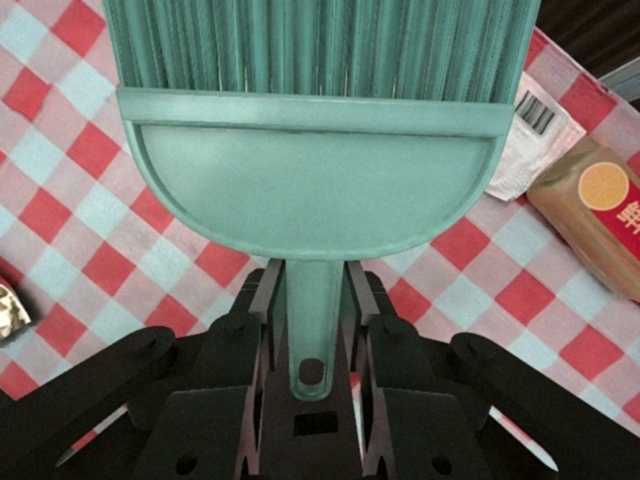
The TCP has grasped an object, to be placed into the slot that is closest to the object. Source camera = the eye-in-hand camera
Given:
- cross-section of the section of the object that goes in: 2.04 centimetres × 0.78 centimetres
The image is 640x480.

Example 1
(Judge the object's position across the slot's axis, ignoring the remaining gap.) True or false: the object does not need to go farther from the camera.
False
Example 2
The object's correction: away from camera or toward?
Away from the camera.
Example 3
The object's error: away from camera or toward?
Toward the camera.
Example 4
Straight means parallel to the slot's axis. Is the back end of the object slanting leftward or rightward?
It slants rightward.
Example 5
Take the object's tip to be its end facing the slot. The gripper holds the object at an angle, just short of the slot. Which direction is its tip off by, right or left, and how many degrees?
Left, 10 degrees
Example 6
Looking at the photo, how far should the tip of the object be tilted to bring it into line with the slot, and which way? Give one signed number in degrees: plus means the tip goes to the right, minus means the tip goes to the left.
10°
